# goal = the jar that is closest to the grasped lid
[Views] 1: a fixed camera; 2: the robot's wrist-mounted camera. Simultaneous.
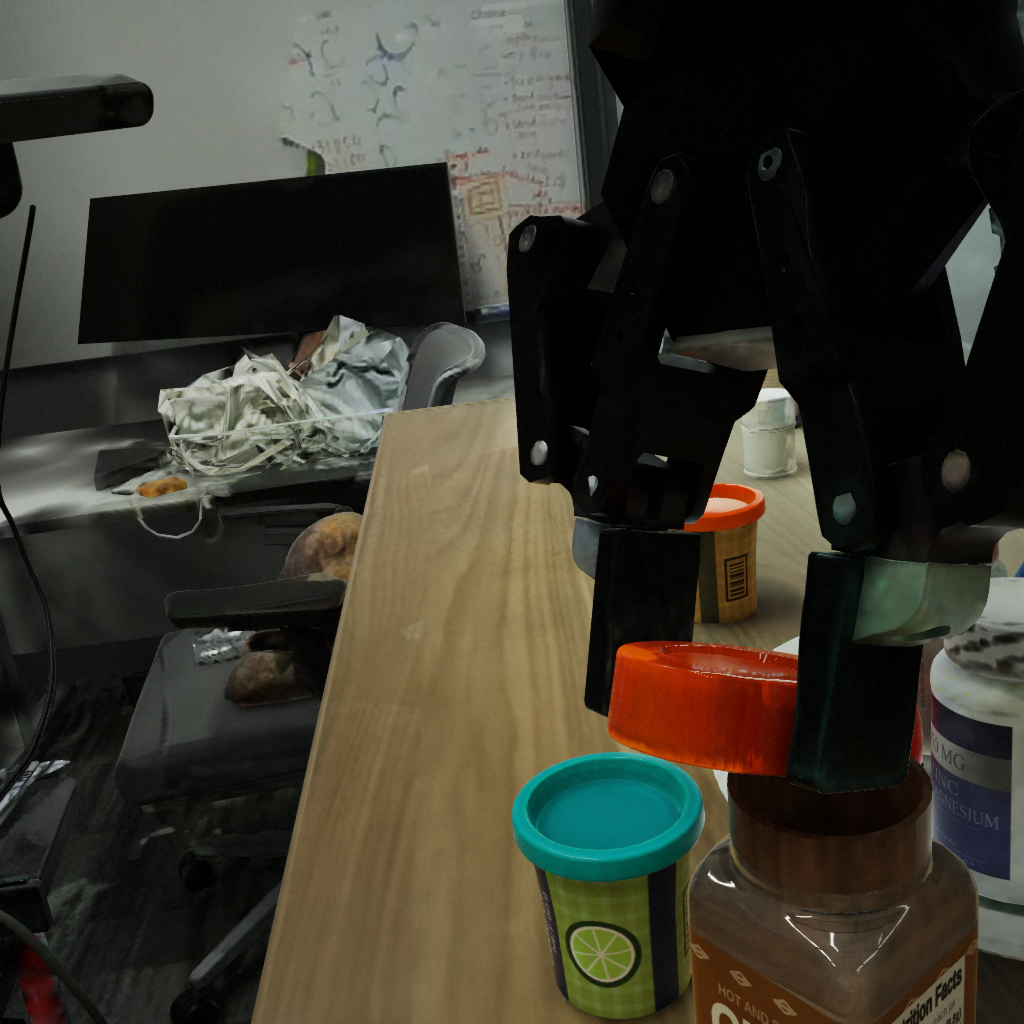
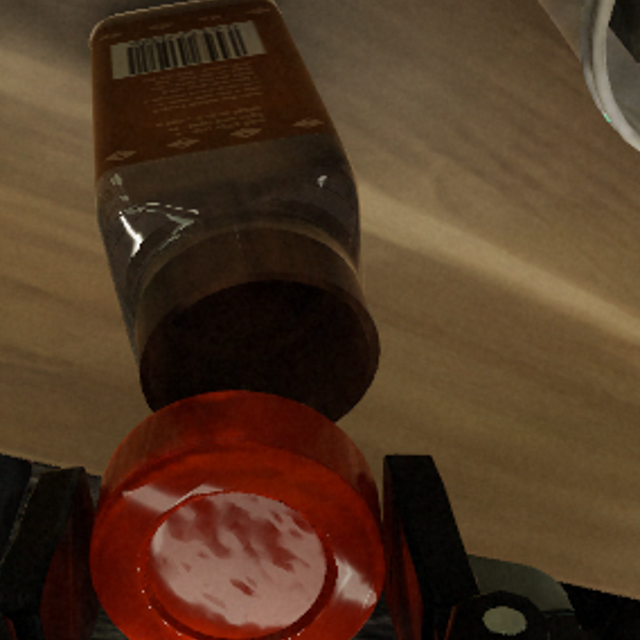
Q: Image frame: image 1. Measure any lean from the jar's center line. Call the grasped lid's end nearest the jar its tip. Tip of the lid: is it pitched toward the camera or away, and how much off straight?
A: Toward, 19°

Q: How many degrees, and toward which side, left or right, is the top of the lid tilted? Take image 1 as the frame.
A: 8 degrees, right

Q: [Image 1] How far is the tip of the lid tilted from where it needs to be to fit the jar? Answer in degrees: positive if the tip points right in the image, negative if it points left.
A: -8°

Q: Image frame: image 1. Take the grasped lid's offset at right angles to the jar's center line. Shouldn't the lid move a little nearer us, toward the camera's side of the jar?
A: No

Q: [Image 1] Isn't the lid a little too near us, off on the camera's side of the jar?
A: Yes

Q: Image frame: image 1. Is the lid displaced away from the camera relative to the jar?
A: No

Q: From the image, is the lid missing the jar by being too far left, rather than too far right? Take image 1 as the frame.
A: Yes
